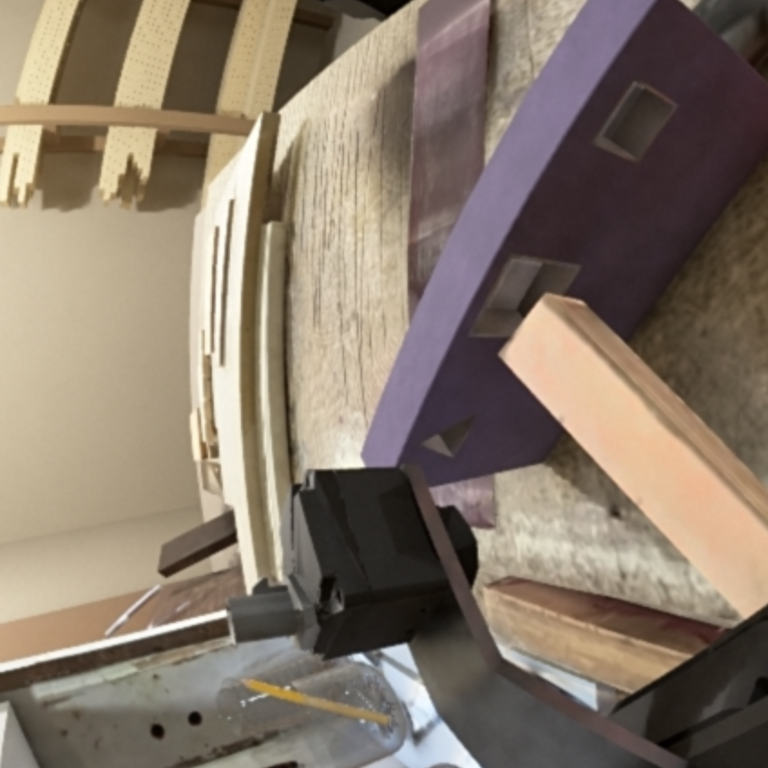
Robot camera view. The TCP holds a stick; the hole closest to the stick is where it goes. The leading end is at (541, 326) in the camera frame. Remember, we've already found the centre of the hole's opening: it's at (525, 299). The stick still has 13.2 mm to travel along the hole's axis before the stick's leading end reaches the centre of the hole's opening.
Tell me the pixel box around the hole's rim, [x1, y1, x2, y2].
[472, 258, 577, 334]

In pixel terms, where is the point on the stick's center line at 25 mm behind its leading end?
(590, 376)

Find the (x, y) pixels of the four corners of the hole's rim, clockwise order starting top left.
(512, 258), (577, 268), (536, 334), (472, 333)

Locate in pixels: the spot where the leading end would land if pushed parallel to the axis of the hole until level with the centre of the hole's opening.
(521, 302)

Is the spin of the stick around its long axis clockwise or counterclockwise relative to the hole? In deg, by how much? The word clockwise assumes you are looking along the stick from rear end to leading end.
11.3° clockwise

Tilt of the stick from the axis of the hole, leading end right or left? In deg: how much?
3.5° left

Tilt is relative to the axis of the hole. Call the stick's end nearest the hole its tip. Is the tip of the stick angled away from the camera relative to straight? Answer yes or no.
no

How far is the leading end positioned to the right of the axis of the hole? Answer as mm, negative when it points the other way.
-1.8

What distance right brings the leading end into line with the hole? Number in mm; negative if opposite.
1.8
